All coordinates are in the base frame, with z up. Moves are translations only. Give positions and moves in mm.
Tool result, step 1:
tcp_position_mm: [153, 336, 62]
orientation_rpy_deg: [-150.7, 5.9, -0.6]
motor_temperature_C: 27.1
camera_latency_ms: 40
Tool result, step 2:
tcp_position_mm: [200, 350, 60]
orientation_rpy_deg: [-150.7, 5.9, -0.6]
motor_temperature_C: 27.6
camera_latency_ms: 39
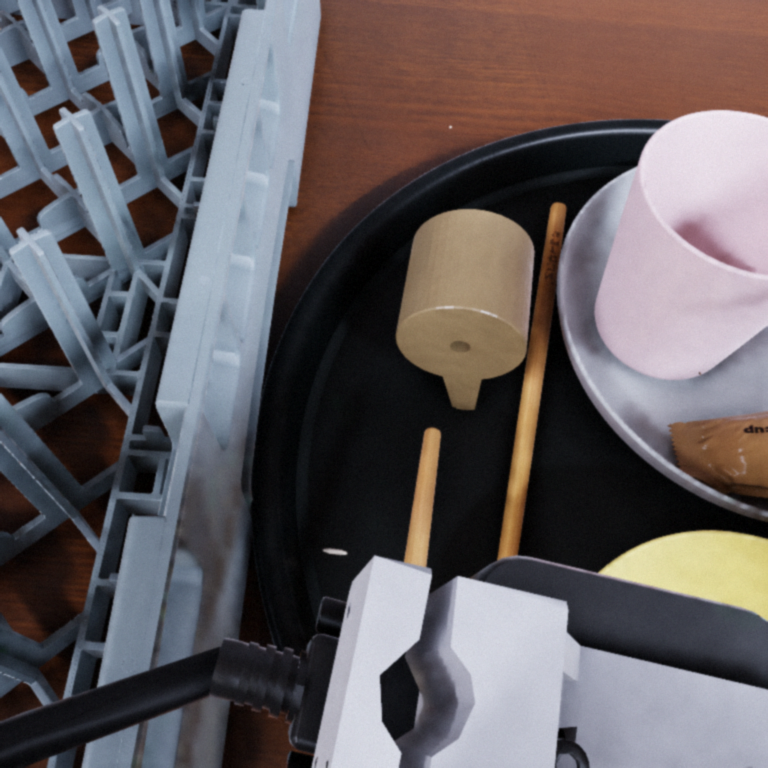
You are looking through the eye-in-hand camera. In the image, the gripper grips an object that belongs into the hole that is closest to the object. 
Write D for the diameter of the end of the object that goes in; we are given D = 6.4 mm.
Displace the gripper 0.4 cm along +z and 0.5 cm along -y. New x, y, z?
[200, 345, 64]
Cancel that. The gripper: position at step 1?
[153, 336, 62]
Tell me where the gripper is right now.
[200, 350, 60]
